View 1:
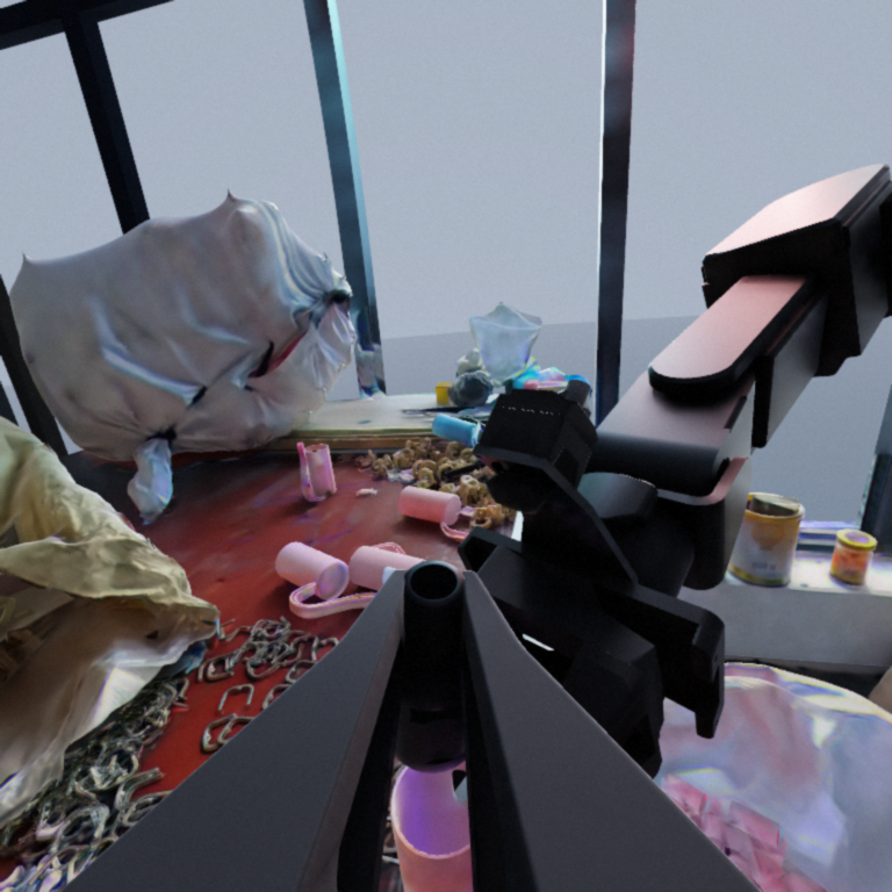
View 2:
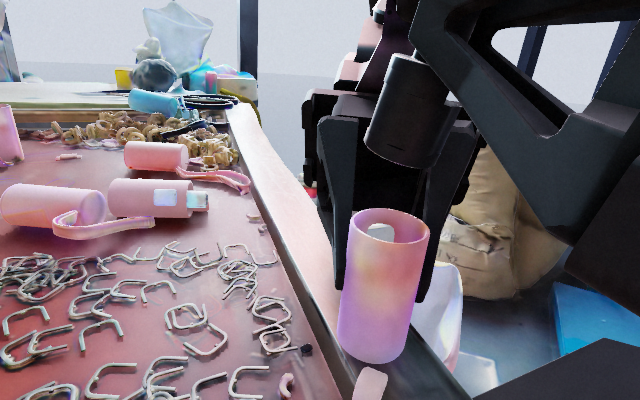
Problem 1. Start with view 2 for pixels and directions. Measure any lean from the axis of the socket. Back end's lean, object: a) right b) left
a

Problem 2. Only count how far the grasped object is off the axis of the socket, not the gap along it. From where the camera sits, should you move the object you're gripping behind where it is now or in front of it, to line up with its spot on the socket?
In front

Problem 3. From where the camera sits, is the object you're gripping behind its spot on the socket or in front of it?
Behind

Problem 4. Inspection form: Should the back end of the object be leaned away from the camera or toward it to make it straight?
The back end should be leaned 2° away from the camera.

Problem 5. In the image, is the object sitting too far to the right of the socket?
No
